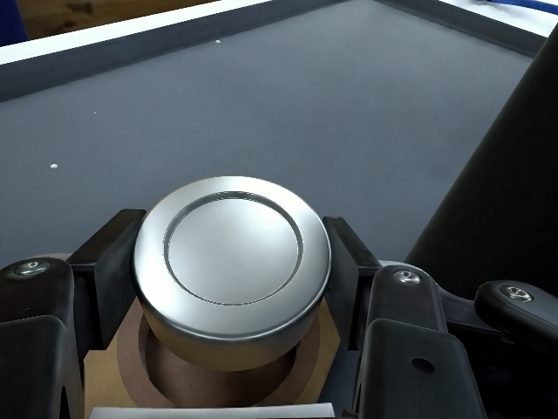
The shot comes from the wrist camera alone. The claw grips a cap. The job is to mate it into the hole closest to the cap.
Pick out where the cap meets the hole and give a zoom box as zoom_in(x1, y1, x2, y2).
zoom_in(60, 79, 400, 419)
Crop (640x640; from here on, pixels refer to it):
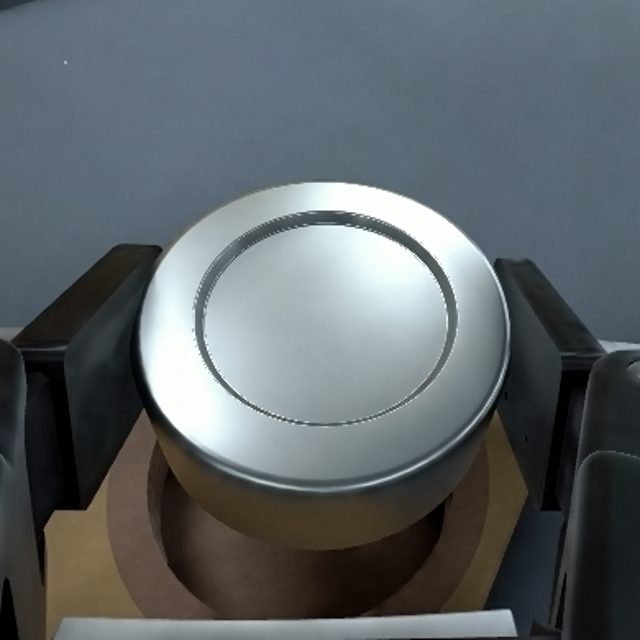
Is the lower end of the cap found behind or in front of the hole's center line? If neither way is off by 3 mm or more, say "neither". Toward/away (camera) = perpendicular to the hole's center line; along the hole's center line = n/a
behind
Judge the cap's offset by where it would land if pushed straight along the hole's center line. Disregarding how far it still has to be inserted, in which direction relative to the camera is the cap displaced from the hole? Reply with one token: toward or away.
away
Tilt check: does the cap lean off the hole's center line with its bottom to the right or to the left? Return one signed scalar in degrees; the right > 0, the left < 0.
0
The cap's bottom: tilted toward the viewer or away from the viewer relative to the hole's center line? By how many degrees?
away, 1°
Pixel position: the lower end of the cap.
[327, 379]
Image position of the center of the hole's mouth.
[306, 459]
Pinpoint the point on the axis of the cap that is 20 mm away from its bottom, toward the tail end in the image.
[329, 311]
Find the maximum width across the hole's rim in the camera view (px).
313 px
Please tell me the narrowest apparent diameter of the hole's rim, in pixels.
289 px
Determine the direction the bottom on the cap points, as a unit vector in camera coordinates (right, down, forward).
[-0.11, 0.66, 0.74]
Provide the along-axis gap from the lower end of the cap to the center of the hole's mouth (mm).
22.1 mm
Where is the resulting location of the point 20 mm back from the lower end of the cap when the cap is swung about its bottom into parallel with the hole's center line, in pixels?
[328, 310]
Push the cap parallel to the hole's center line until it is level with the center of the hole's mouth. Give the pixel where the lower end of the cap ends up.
[327, 437]
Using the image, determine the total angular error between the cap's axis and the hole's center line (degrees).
1°
